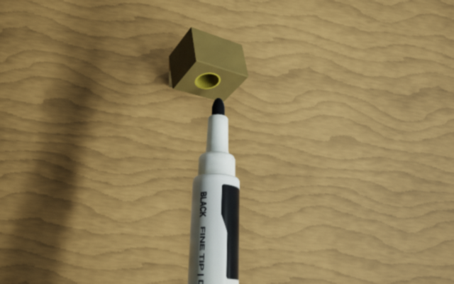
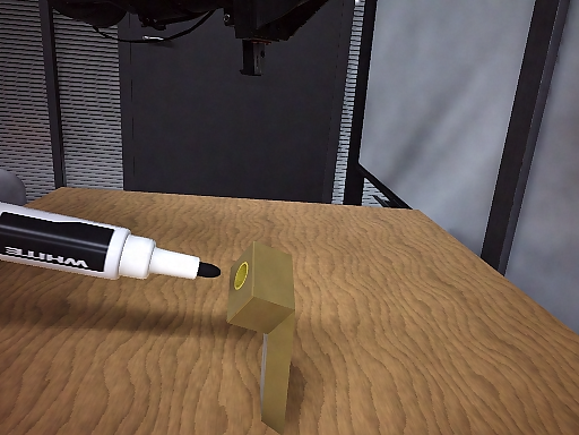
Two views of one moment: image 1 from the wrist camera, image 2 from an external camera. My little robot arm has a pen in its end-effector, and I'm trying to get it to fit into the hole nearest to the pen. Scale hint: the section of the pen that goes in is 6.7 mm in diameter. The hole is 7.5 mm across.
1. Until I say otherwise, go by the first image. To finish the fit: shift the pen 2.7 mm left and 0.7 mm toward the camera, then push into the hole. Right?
Not yet. Swing the pen's rear end 10° right and 10° toward the camera, pivoting on its leading end. Then make that move, and slide it straight in.
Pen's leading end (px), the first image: (218, 98)
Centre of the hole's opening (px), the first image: (207, 81)
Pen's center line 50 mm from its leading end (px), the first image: (214, 253)
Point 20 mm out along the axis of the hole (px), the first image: (215, 131)
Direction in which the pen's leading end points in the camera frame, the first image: [0.02, -0.94, 0.34]
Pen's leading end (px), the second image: (220, 273)
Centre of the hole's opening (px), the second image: (241, 275)
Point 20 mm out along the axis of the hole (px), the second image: (179, 254)
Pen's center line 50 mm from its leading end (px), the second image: (37, 237)
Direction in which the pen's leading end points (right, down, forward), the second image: [0.95, 0.22, 0.23]
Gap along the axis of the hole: 7.2 mm
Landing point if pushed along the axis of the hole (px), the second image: (242, 280)
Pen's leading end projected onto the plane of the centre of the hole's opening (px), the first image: (215, 81)
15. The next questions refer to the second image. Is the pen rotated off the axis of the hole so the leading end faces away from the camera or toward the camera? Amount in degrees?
Toward, 12°
